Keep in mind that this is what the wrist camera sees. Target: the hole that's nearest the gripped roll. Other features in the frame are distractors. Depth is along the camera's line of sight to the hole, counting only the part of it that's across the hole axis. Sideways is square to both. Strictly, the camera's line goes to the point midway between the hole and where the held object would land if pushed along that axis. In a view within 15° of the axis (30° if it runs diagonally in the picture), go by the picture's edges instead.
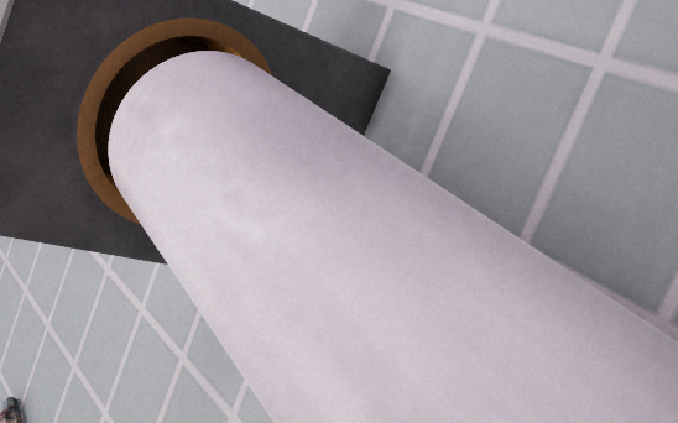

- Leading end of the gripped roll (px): x=200, y=141
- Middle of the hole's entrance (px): x=185, y=127
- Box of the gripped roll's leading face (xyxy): [107, 49, 284, 226]
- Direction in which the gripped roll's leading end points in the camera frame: [-0.45, -0.39, 0.80]
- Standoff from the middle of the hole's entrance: 10.4 mm
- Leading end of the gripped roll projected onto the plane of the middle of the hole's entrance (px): x=182, y=129
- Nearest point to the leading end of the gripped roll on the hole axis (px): x=202, y=139
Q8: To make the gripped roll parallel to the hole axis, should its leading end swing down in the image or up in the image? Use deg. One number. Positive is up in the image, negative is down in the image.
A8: -4
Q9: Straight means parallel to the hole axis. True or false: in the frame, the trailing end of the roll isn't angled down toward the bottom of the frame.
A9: False
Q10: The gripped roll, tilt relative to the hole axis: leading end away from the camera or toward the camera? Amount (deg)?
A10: Away, 5°
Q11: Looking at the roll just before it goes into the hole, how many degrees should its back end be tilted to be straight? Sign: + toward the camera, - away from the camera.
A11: -5°
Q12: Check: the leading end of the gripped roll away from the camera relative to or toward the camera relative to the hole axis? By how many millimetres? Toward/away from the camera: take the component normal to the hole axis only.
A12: Toward, 0.3 mm
